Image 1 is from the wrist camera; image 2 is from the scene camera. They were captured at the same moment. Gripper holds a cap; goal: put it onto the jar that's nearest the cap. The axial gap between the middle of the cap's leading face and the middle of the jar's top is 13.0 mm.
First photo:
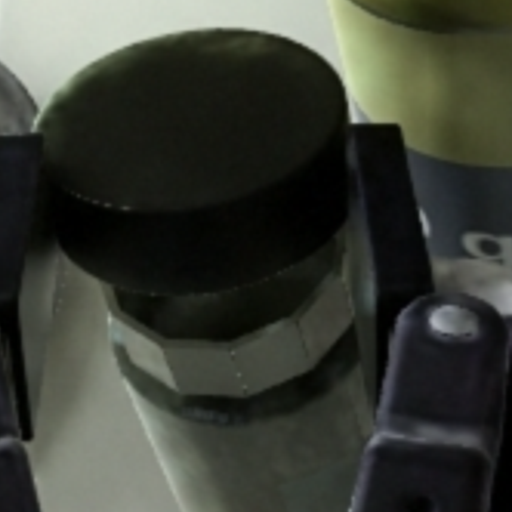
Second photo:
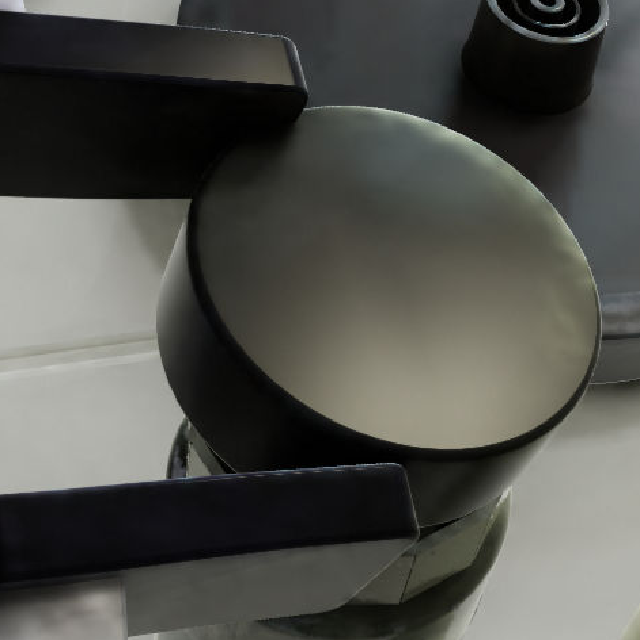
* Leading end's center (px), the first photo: [203, 194]
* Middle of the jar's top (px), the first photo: [220, 242]
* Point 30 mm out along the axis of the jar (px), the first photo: [172, 101]
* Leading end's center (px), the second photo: [360, 347]
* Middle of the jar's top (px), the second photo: [360, 410]
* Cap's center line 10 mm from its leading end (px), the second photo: [391, 290]
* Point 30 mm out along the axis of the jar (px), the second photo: [401, 238]
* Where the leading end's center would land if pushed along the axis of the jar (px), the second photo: [345, 415]
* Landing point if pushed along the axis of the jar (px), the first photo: [223, 252]

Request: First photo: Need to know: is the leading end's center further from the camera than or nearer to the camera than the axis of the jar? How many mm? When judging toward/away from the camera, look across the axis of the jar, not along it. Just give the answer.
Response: 1.9 mm nearer

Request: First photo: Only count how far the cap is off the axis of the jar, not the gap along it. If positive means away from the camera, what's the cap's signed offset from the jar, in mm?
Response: -1.9 mm

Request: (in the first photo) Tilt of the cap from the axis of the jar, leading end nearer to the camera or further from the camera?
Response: Nearer

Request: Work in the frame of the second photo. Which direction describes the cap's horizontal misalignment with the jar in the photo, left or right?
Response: Left

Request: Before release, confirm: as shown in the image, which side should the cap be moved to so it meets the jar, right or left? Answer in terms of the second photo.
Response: Right
